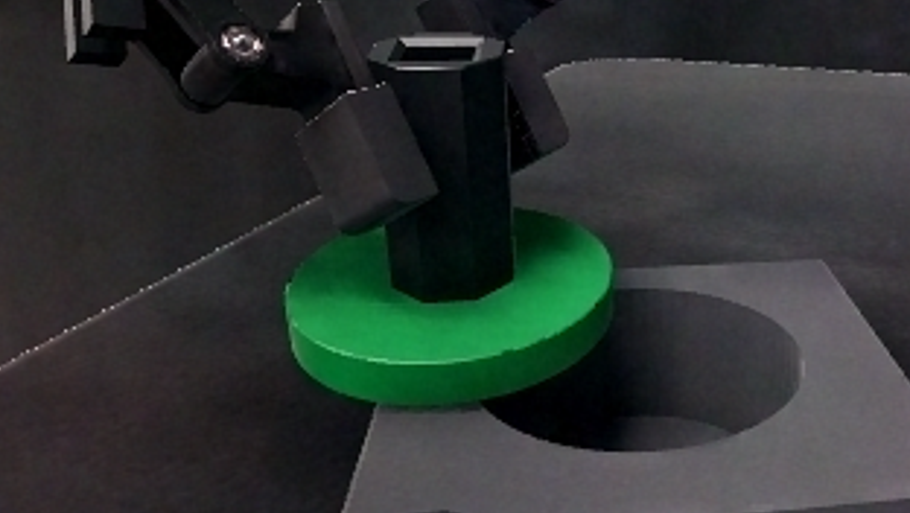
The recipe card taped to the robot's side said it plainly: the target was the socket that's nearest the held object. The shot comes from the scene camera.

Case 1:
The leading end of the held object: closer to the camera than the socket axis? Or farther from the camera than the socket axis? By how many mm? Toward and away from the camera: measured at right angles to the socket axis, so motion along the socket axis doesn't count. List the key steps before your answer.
Lower end at [459, 311], socket at [639, 356]
Gap along the axis ≈ 4.0 mm
Pushed straight in, it lands at [460, 331]
Its miss has a component of 36.7 px farther from the camera
Scale that way ≈ 2.68 px/mm
Offset = 36.7 / 2.68 = 13.7 mm
=> Farther, 13.7 mm
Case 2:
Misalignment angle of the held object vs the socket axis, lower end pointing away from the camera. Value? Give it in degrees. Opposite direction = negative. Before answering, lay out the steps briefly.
If it were straight, the held object would be seen about 65° from end-on
It's seen about 59° from end-on
Its back end leans 65 - 59 = 6° closer to the camera, so its lower end points farther from the camera
=> 6
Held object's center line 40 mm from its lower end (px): [441, 96]
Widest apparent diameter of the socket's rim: 335 px
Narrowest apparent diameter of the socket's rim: 163 px
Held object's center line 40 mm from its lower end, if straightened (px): [446, 89]
